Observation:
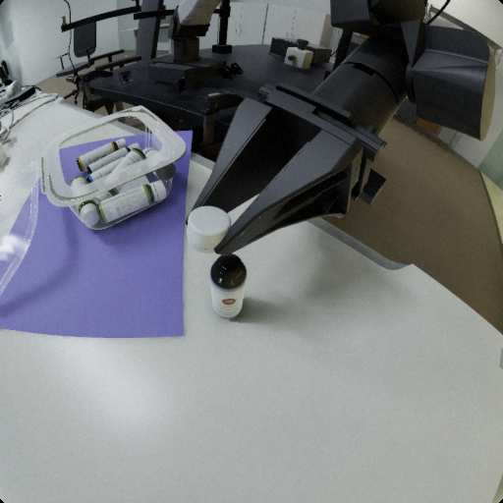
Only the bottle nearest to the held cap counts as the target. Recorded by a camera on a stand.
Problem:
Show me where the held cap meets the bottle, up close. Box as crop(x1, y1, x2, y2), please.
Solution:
crop(150, 180, 260, 290)
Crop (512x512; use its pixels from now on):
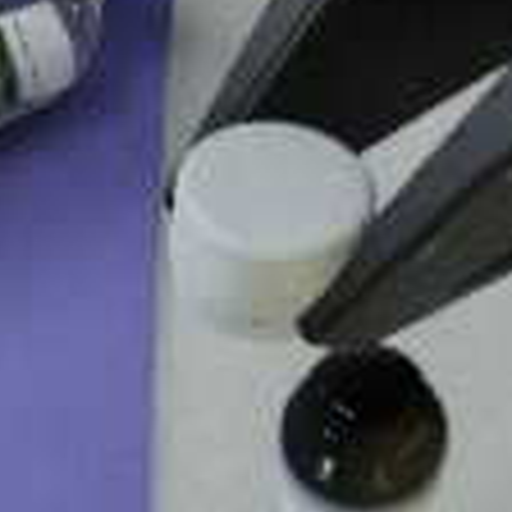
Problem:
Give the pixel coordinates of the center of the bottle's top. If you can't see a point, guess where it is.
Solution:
(366, 393)
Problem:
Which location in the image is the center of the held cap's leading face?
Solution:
(264, 271)
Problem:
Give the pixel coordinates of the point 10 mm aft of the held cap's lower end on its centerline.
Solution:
(274, 206)
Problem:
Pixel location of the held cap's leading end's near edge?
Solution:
(263, 344)
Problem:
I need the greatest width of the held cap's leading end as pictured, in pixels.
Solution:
187 px
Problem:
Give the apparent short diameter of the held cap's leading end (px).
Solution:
135 px
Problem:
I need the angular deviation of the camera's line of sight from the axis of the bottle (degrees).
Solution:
31 deg
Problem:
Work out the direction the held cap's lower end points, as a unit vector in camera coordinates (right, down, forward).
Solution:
[-0.23, 0.65, 0.72]
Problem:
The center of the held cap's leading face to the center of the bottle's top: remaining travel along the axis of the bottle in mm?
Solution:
23.8 mm
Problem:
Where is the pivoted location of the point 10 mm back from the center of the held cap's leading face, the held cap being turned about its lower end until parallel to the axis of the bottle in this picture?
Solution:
(260, 214)
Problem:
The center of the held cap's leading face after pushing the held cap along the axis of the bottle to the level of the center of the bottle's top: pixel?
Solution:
(273, 384)
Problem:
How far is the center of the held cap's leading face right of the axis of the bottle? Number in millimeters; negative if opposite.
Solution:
-12.0
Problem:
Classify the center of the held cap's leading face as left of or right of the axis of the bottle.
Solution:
Left
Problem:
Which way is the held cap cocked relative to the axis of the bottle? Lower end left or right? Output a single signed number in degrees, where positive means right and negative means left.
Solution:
-8
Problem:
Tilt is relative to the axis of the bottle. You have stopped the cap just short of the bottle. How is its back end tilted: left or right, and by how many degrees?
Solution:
Right, 8°
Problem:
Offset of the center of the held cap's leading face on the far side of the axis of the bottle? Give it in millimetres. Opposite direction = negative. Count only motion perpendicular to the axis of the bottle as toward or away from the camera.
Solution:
+1.6
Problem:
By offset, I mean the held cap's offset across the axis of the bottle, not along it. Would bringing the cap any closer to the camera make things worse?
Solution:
No
